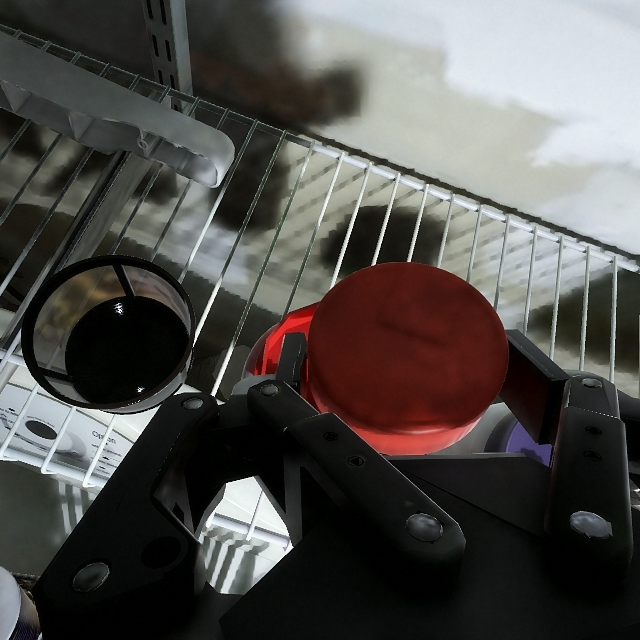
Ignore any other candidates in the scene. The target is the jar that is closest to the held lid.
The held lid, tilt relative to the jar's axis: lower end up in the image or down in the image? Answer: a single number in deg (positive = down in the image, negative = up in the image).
11
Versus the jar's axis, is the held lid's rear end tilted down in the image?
no
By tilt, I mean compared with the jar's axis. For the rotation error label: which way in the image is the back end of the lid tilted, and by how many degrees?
Left, 12°
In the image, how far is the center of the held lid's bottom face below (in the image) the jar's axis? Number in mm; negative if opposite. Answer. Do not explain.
6.8
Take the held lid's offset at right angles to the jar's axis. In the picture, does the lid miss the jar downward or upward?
It misses downward in the picture.
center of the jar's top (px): (333, 366)
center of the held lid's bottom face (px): (398, 367)
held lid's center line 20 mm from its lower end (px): (405, 340)
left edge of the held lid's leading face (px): (307, 371)
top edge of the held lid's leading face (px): (391, 293)
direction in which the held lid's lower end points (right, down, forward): [0.03, 0.52, 0.85]
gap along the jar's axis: 27.0 mm
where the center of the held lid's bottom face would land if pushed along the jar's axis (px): (376, 384)
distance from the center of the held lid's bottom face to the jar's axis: 19.2 mm
